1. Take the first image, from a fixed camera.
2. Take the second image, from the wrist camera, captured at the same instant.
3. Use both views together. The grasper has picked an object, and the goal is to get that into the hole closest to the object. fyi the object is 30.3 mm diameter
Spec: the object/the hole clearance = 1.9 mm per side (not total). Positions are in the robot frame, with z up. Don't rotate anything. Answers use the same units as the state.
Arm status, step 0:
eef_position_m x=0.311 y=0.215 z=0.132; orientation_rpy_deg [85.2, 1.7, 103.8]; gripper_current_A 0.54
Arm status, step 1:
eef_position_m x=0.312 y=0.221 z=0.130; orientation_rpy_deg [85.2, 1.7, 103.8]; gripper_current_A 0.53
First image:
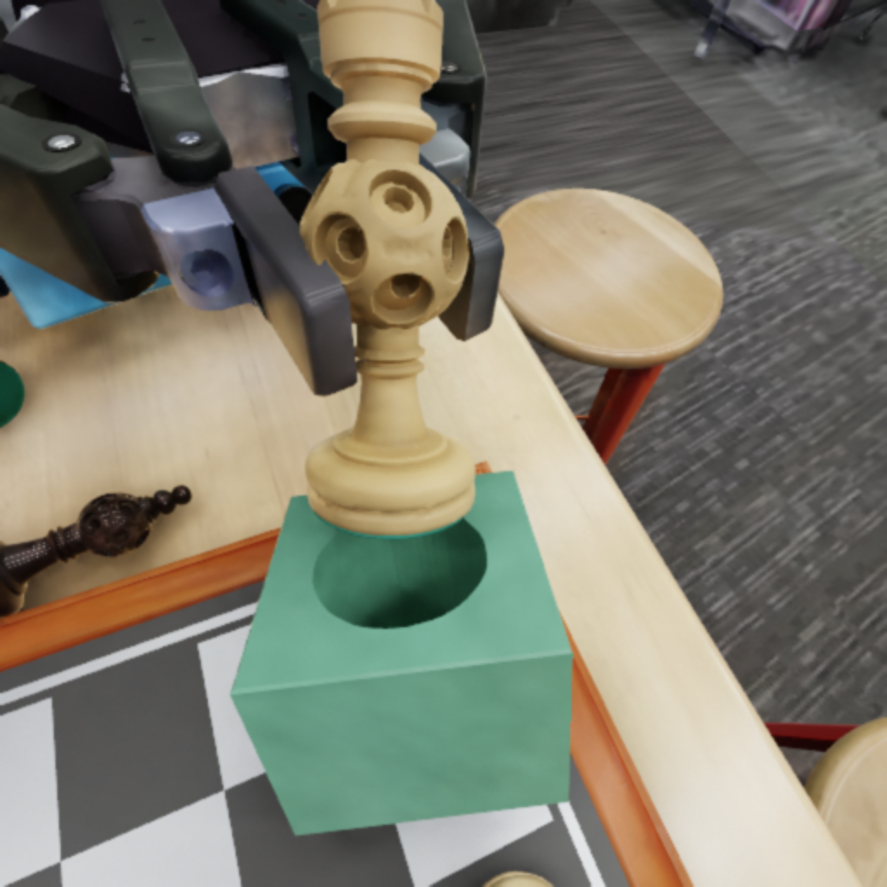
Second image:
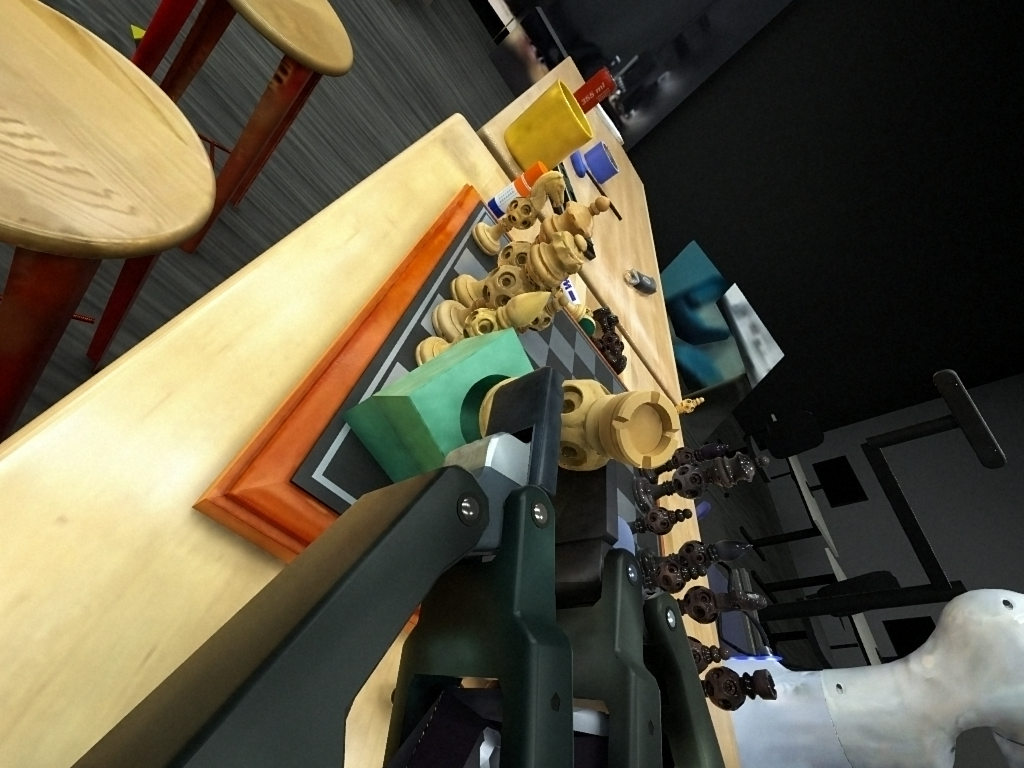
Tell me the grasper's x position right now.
0.312
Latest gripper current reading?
0.53 A
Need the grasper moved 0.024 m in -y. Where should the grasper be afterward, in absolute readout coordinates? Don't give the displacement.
x=0.312 y=0.197 z=0.130
